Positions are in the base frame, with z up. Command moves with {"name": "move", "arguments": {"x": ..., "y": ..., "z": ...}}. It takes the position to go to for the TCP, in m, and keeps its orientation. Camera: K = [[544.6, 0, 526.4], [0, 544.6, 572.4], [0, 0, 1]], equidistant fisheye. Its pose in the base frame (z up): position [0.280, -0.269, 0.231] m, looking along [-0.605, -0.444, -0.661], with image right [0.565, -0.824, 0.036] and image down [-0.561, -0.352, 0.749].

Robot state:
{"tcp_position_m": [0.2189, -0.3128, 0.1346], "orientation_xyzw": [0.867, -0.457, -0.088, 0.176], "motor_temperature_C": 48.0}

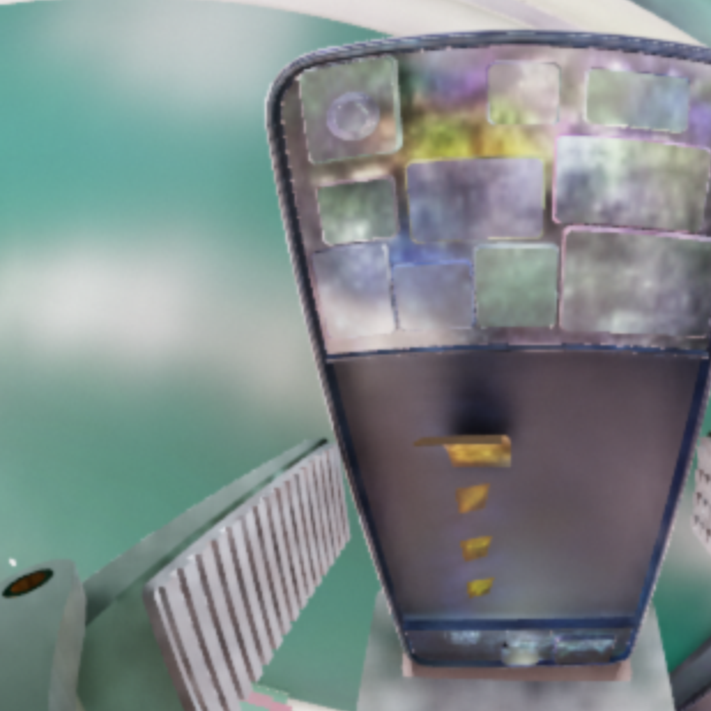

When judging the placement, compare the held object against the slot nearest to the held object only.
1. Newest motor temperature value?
48.0 C

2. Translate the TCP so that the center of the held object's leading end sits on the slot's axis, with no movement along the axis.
{"name": "move", "arguments": {"x": 0.2187, "y": -0.3125, "z": 0.1347}}
